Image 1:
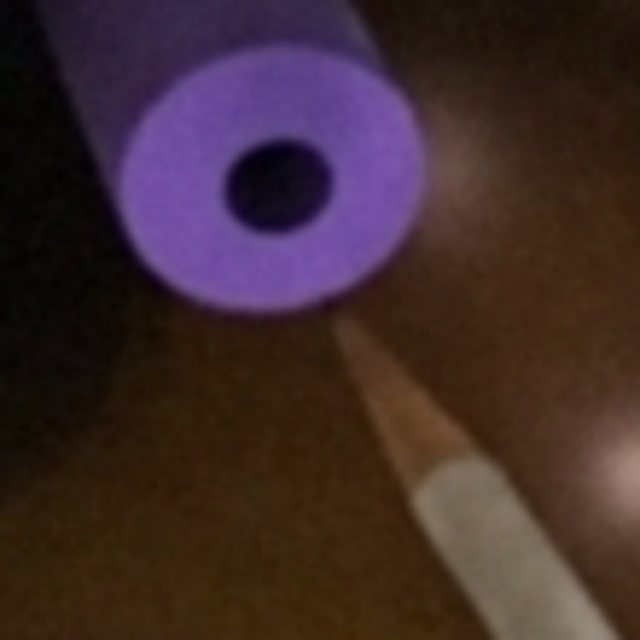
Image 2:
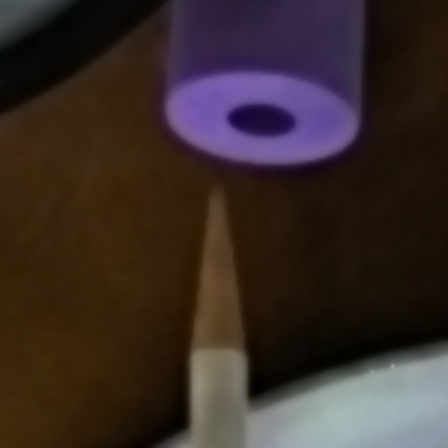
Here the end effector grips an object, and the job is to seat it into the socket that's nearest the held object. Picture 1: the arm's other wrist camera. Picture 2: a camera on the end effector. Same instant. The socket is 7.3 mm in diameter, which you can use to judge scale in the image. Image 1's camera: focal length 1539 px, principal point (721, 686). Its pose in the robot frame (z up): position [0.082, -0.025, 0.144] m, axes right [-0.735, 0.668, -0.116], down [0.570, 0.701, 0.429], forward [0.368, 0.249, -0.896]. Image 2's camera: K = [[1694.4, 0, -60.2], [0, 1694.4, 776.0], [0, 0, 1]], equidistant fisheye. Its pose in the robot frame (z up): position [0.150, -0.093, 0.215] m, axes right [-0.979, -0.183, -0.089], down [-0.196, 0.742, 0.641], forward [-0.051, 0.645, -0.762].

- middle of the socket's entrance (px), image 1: (279, 188)
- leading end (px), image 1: (326, 298)
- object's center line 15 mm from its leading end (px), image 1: (417, 434)
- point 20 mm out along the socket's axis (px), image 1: (375, 385)
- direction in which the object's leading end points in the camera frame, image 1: [-0.52, -0.70, 0.49]
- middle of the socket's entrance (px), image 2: (261, 120)
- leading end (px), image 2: (217, 173)
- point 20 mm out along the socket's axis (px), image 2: (249, 291)
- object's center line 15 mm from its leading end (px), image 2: (218, 303)
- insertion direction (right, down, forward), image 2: [0.12, -0.99, 0.09]
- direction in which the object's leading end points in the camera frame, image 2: [0.04, -1.00, 0.05]
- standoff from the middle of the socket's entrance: 4.7 mm
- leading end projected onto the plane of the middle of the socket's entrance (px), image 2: (220, 135)
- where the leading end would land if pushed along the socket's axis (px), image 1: (306, 257)
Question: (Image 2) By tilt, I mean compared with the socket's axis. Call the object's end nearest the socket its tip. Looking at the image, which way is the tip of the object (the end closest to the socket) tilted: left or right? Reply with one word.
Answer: left
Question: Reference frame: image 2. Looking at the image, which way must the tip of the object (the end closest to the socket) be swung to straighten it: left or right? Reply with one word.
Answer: right
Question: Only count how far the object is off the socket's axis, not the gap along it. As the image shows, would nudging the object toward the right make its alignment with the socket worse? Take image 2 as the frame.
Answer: No
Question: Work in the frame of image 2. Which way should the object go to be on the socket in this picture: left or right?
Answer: right
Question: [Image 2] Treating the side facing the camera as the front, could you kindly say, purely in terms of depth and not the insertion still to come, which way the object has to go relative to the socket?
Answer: Toward the front
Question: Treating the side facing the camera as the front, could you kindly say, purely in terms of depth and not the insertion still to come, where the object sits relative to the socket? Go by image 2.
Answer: Behind it
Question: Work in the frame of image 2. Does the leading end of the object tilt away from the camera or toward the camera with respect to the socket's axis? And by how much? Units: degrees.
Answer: 3 degrees toward
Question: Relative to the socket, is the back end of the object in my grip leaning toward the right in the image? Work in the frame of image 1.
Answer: Yes
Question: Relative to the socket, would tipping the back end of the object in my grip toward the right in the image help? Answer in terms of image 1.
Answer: No
